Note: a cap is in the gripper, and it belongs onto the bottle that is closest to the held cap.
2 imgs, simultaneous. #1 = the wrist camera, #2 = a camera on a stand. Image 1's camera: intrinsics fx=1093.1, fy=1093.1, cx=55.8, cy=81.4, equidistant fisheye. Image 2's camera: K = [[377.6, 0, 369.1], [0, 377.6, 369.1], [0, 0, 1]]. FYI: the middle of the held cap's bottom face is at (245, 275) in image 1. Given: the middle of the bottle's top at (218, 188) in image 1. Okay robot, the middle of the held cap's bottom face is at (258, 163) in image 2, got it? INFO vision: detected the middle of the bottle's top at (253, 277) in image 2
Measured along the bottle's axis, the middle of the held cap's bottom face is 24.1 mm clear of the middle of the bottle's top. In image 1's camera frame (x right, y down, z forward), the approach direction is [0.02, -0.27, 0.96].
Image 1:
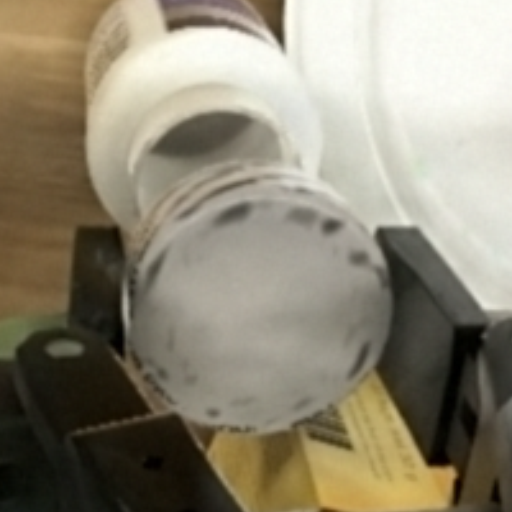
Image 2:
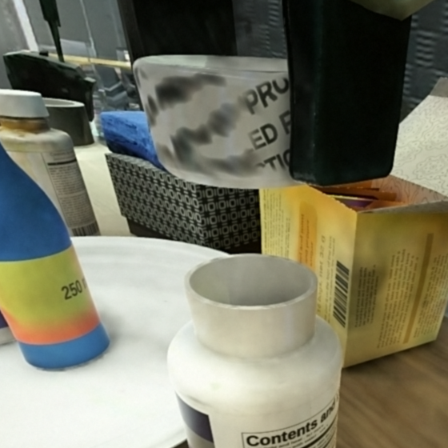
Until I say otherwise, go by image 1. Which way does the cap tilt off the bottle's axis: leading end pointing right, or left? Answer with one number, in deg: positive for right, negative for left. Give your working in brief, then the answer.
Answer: Leading end at (245, 275)
10 mm back along its center line: (255, 299)
If it were straight, that would be at (254, 304)
The difference has a component of 1.9 px right
At about 6.77 px/mm, that's 1.9 / 6.77 = 0.3 mm
Its rear end leans asin(0.3 / 10) = 2° that way, so its leading end points left
Final answer: -2

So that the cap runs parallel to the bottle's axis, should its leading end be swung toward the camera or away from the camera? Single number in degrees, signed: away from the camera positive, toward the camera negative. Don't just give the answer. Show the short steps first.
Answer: If it were straight, the cap would be seen about 27° from end-on
It's seen about 23° from end-on
Its rear end leans 27 - 23 = 4° toward the camera, so its leading end points away from the camera
Final answer: -4

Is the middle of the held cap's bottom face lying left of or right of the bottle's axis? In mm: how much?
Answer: 0.0 mm

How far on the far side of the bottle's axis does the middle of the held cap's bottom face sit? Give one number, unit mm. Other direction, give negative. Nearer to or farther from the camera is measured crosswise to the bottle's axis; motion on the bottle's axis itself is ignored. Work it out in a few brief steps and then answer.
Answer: Image 1: leading end at (245, 275), bottle at (218, 188)
Image 2: leading end at (258, 163), bottle at (253, 277)
Let g be the gap along the axis, d the offset away from image 1's camera, and s the offset to the right in image 1
s ≈ 0.0 mm
In image 1 it looks 14.3 mm out along the axis: 0.38 g + 0.92 d = 14.3
In image 2 it looks 23.8 mm out along the axis: 0.91 g + 0.34 d + 0.23 s = 23.8
Solving: g = 24.1 mm, d = 5.6 mm
Final answer: 5.6
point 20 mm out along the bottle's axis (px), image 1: (233, 234)
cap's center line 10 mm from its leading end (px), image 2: (251, 107)
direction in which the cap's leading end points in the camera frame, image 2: [-0.05, 0.75, 0.66]
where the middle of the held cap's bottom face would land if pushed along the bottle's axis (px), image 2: (265, 269)
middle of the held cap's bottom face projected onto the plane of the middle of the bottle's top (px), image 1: (227, 215)

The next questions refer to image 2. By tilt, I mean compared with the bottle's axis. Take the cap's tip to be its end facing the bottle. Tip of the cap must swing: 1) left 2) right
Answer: 1

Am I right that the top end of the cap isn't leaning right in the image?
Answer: Yes
